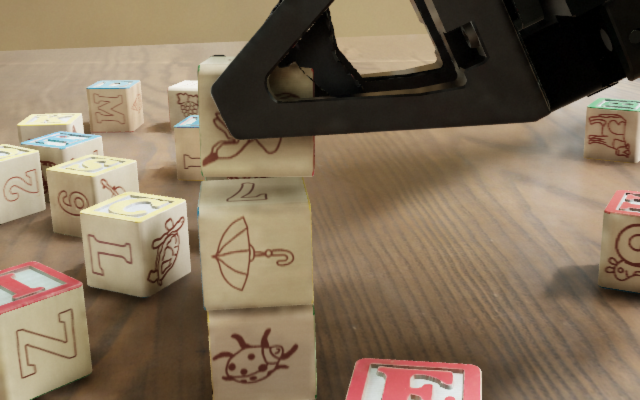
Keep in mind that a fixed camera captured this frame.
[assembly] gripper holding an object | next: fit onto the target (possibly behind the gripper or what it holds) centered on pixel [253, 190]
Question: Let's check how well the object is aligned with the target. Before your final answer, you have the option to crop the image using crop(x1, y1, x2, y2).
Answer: crop(130, 20, 380, 270)
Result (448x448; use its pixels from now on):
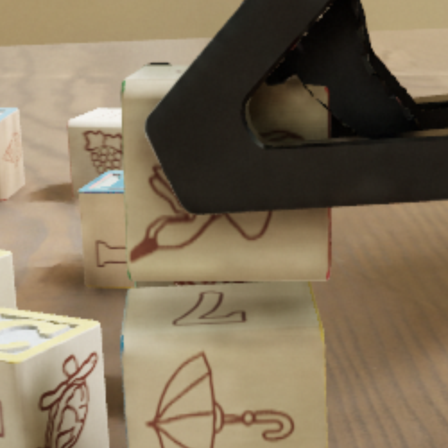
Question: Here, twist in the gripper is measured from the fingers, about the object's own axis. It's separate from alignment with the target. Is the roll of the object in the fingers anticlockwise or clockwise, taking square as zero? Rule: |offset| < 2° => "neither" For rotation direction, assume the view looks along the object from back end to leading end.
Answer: neither
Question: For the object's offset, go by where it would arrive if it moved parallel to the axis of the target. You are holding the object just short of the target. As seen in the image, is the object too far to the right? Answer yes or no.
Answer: Yes
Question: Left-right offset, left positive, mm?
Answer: -2.6 mm
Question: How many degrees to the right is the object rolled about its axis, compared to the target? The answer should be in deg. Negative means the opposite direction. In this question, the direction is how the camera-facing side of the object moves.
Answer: -5
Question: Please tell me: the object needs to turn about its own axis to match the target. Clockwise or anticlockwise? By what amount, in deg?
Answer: 5° anticlockwise
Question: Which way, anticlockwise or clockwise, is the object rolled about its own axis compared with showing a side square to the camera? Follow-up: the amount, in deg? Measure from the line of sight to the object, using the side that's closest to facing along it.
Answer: 4° clockwise
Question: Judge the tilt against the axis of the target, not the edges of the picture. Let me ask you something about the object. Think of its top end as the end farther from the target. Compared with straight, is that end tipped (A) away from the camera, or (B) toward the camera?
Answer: A
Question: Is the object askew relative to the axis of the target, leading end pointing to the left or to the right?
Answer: Left
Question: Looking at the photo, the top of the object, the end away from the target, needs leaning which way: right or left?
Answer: left
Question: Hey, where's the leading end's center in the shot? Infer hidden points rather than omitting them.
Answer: (235, 264)
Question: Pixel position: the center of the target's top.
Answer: (220, 305)
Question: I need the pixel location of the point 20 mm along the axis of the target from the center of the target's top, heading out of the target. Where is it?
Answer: (214, 181)
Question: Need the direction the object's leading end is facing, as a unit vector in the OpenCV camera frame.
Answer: [0.00, 0.97, 0.24]
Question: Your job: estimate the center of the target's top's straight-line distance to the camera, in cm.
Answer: 24.8 cm
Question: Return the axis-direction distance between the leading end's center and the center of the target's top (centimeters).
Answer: 0.66
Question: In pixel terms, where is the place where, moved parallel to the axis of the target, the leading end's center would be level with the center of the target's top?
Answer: (236, 304)
